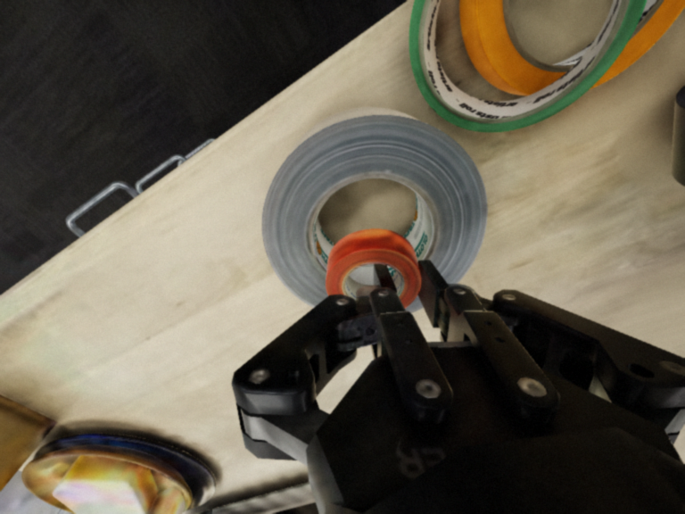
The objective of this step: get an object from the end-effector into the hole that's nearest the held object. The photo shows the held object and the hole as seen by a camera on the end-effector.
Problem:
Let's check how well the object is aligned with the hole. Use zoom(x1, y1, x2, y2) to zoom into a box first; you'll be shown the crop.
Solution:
zoom(220, 150, 490, 420)
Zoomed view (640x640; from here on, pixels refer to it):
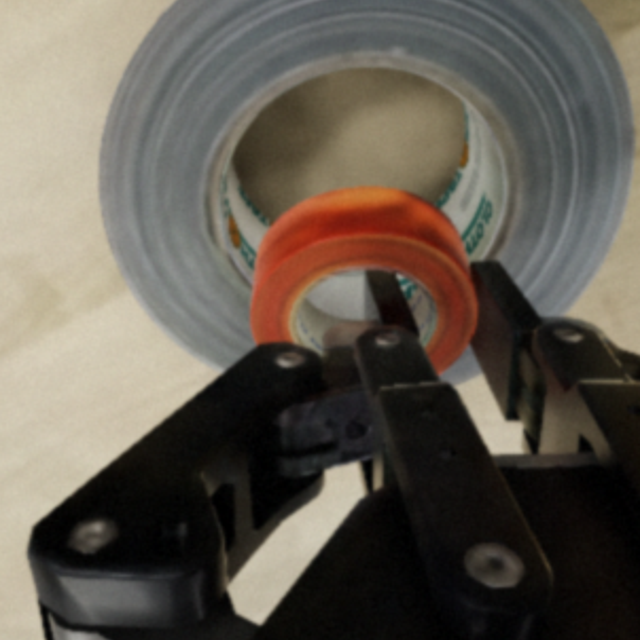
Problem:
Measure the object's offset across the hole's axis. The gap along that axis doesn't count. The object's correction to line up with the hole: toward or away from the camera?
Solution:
Toward
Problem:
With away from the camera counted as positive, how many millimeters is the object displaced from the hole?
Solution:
11.7 mm
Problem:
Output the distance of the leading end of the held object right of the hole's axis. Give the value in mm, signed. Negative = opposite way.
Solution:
-3.4
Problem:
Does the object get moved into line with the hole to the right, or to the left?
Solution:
right
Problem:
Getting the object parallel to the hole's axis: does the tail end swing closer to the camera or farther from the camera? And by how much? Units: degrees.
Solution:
5 degrees closer
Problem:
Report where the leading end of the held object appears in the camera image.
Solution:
(359, 273)
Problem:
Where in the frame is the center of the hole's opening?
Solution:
(361, 209)
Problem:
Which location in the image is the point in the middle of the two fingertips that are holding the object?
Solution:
(433, 299)
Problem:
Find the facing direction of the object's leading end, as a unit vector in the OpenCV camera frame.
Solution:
[0.00, -0.61, 0.79]
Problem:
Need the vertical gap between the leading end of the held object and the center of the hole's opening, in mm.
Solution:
12.1
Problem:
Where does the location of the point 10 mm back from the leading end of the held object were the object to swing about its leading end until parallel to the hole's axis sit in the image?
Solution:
(363, 295)
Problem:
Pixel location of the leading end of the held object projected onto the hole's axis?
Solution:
(366, 232)
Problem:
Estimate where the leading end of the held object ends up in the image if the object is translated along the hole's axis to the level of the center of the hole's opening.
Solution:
(355, 248)
